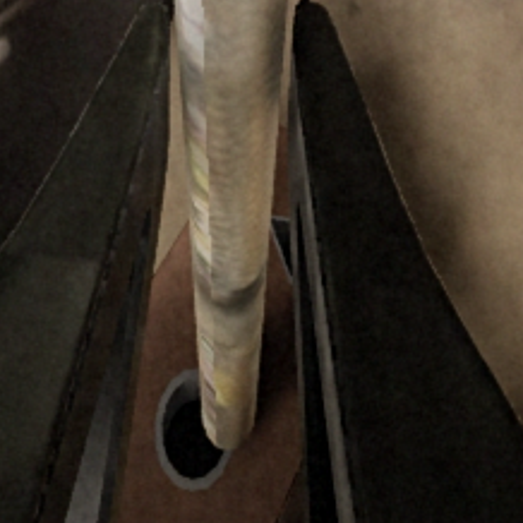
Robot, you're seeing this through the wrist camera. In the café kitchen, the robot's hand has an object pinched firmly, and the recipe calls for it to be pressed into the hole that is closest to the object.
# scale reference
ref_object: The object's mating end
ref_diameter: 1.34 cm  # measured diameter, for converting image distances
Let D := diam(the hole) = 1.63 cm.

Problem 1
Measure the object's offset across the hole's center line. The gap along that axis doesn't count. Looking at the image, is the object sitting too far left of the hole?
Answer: No
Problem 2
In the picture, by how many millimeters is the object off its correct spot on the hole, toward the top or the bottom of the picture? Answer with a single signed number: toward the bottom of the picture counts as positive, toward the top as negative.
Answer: -3 mm
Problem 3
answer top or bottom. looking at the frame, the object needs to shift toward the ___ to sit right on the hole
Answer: bottom
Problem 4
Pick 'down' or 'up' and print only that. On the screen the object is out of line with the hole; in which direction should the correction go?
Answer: down
